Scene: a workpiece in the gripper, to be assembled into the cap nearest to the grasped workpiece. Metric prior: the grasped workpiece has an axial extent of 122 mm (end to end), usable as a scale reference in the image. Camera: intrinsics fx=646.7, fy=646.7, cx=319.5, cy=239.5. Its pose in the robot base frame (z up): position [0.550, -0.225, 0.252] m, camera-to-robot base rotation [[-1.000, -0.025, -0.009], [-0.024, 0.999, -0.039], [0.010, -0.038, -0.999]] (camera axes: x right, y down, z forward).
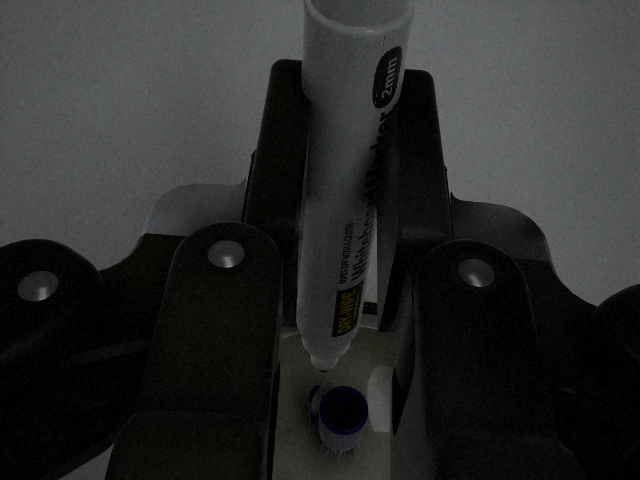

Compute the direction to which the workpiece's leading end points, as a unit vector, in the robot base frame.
[0.02, 0.55, -0.83]
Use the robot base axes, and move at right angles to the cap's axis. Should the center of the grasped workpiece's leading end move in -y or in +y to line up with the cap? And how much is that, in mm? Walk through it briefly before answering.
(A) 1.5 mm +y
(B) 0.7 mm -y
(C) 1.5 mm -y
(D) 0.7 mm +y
Move right ≈ 7.4 mm, along [-0.99, 0.10, 0.06]
Move away from the camera ≈ 0.0 mm, along [-0.11, -0.87, -0.48]
y: 7.4 × 0.1 + 0.0 × -0.87 = 0.7 mm
So: D
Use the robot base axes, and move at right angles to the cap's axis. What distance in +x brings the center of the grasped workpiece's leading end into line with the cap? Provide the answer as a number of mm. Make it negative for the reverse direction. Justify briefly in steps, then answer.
Move right ≈ 7.4 mm, along [-0.99, 0.10, 0.06]
Move away from the camera ≈ 0.0 mm, along [-0.11, -0.87, -0.48]
x: 7.4 × -0.99 + 0.0 × -0.11 = -7.3 mm
So: -7.3
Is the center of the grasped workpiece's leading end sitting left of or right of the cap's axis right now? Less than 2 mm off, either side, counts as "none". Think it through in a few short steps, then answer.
Leading end at [323, 369], cap at [343, 409]
Gap along the axis ≈ 33.5 mm
Pushed straight in, it lands at [320, 406]
Its miss has a component of 23.4 px left
Scale that way ≈ 3.16 px/mm
Offset = 23.4 / 3.16 = 7.4 mm
So: left
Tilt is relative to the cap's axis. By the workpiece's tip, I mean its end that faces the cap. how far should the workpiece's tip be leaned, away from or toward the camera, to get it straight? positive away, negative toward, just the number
+4°
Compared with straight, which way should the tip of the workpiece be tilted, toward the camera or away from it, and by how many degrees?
Away from the camera, 4°
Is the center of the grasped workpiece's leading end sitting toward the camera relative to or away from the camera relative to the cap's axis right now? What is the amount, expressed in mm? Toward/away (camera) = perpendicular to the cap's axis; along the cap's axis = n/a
0.0 mm
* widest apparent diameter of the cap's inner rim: 42 px
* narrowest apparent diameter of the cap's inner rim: 40 px
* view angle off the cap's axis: 17 deg
